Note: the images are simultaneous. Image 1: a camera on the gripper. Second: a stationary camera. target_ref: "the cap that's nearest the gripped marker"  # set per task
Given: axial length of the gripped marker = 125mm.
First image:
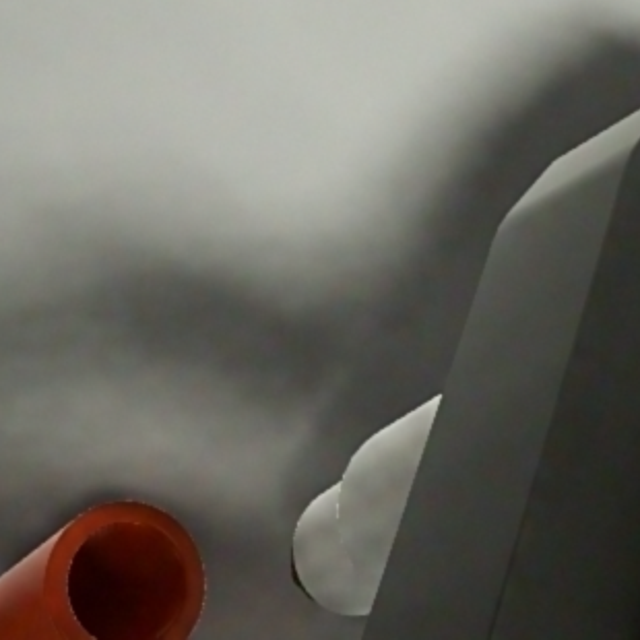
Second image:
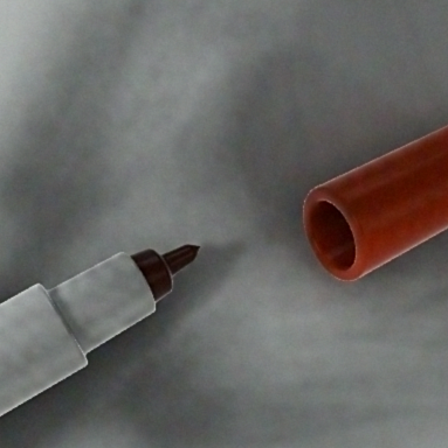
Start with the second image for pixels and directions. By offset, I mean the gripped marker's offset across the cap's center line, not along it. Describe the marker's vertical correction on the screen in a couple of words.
Move it down

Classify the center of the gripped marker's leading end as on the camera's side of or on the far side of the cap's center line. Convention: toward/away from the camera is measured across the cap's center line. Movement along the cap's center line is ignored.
Far side

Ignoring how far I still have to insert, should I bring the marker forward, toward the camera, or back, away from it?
I should bring it forward.

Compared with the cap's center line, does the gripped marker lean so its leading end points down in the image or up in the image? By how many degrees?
Up, 2.8 degrees

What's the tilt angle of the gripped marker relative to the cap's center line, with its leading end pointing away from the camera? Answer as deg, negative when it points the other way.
6.2

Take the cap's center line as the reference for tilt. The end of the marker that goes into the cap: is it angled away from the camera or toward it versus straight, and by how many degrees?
Away from the camera, 6.2°
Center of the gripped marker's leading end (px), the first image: [297, 577]
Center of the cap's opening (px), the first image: [129, 582]
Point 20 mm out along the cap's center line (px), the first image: [221, 530]
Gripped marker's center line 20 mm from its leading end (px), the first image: [389, 531]
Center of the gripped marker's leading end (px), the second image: [200, 246]
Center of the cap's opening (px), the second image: [330, 237]
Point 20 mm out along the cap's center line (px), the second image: [222, 292]
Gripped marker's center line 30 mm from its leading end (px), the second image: [43, 336]
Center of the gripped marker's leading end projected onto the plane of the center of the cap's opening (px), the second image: [303, 193]
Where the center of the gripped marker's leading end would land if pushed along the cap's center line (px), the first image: [204, 623]

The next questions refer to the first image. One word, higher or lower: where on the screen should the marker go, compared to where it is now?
higher

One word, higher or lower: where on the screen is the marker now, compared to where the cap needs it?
lower
